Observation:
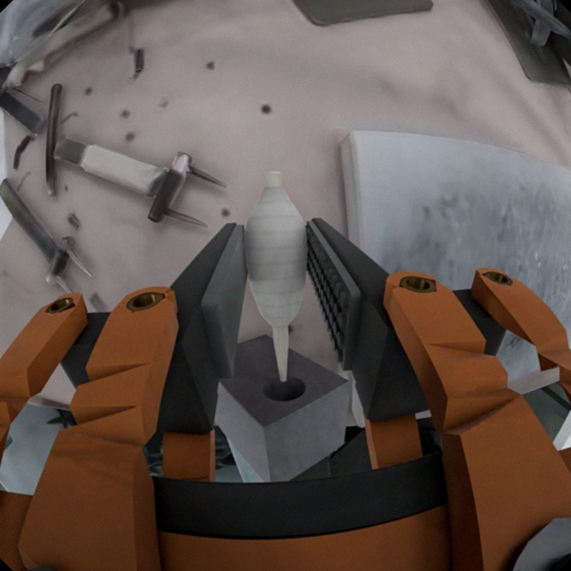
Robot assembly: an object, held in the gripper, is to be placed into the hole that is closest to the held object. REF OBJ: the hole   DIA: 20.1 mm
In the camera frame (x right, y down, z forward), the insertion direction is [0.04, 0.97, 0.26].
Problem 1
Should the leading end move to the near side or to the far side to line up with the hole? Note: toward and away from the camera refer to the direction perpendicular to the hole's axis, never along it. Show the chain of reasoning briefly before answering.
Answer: Leading end at (283, 379), hole at (284, 387)
Gap along the axis ≈ 2.5 mm
Pushed straight in, it lands at (283, 384)
Its miss has a component of 3.7 px to the far side
Scale that way ≈ 1.24 px/mm
Offset = 3.7 / 1.24 = 3.0 mm
So: near side
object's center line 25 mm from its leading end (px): (280, 331)
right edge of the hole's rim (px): (306, 386)
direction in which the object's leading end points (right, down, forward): [0.04, 0.97, 0.25]
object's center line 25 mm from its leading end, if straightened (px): (280, 331)
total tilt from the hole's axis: 0°
